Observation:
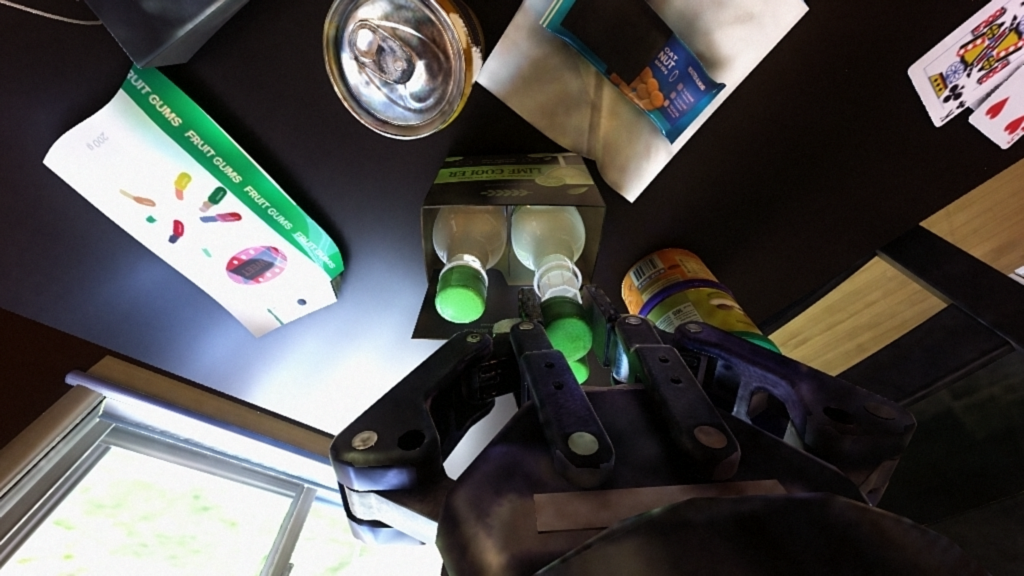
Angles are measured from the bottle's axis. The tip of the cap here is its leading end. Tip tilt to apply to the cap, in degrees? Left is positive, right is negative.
-5°
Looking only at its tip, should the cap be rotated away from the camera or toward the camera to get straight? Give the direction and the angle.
Toward the camera, 12°
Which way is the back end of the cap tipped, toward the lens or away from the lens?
Toward the lens
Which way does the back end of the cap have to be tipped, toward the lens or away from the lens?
Away from the lens
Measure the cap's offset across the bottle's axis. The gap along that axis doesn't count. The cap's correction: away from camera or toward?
Away from the camera.
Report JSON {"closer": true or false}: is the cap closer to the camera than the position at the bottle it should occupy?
{"closer": true}
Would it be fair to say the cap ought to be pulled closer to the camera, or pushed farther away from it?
pushed
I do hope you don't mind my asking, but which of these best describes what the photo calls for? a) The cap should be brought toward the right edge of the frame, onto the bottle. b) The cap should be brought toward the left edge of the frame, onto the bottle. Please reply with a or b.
a
